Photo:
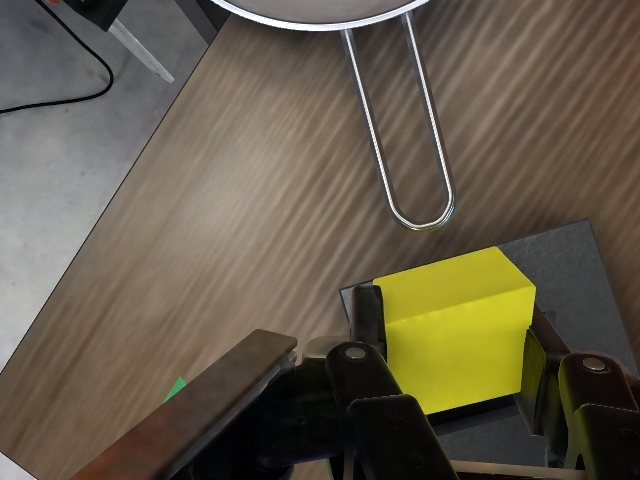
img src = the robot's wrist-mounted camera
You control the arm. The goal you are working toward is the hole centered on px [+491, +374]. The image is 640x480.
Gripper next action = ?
Swing the grasped object's rear end 2 degrees left and 17 degrees up in the image, pivoting on its leading end. Shift the grasped object 19.1 mm right and 21.9 mm down in the image. Then slide it straight in.
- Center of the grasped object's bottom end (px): (430, 305)
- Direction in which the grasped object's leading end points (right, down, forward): [0.05, -0.23, 0.97]
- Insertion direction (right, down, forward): [0.10, 0.06, 0.99]
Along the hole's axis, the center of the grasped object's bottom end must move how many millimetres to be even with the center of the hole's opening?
Can't tell exactly when looking along the axis: probably 2 to 23 mm. A side view would settle it.
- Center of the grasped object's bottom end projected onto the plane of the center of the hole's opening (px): (429, 304)
